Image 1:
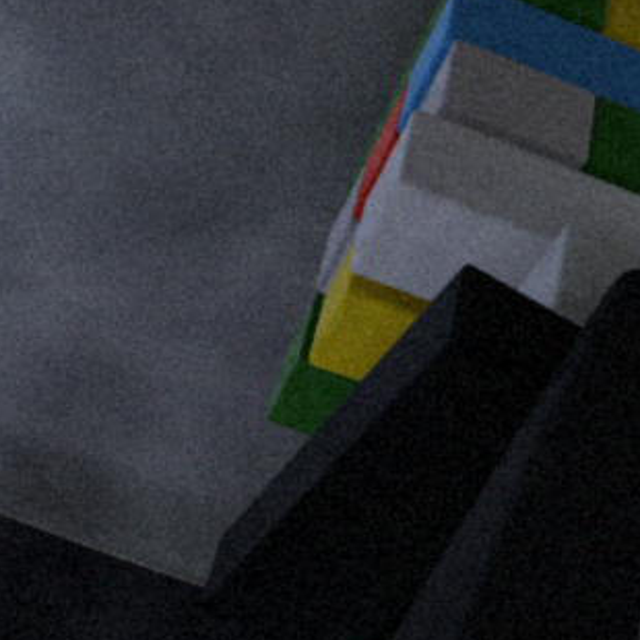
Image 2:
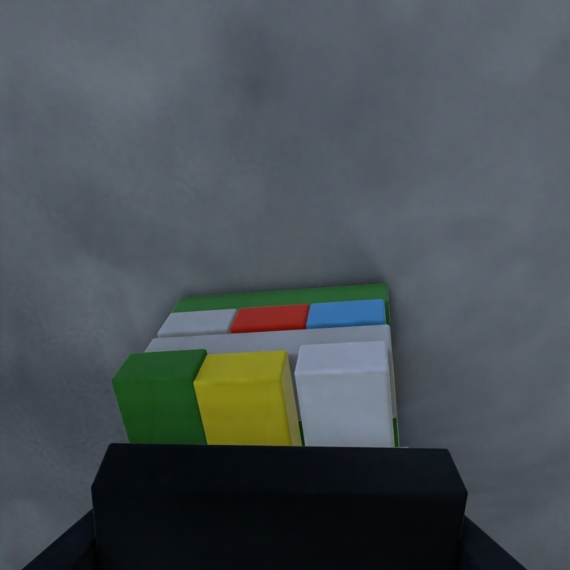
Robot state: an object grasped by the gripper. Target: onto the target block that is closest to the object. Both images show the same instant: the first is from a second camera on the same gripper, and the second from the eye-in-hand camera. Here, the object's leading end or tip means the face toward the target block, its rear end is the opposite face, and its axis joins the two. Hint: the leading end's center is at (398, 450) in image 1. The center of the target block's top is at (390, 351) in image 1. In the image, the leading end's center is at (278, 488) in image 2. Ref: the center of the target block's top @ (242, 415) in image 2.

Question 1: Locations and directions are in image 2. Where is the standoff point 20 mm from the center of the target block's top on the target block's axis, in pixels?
(217, 494)

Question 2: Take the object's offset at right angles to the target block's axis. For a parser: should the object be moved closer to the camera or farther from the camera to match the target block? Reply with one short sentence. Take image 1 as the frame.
It should be moved farther from the camera.

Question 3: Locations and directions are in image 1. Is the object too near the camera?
Yes

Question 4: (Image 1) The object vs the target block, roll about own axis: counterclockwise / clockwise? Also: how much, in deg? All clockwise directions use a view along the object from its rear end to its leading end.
Clockwise, 9.6°

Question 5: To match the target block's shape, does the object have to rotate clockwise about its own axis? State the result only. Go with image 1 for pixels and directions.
No

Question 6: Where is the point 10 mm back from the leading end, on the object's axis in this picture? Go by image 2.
(279, 536)

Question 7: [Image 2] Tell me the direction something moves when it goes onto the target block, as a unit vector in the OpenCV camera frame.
[0.13, -0.41, 0.91]

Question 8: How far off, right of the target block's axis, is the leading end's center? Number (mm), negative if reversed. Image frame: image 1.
+3.0

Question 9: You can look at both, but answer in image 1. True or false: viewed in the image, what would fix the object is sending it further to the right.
False

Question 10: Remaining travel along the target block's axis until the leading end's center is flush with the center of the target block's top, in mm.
17.7 mm

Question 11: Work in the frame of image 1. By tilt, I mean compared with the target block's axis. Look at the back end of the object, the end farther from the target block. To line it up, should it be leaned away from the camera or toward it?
Away

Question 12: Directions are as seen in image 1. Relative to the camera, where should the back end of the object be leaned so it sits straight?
Away from the camera

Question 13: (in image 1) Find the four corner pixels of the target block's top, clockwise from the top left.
(346, 286), (483, 335), (430, 408), (303, 365)

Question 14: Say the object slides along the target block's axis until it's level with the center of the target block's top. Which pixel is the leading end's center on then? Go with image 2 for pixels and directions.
(292, 418)

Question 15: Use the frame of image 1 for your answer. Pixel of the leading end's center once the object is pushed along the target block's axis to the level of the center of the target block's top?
(426, 311)

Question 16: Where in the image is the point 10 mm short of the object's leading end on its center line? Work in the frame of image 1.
(382, 529)

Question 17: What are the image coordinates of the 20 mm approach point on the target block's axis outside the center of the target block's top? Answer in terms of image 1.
(356, 504)
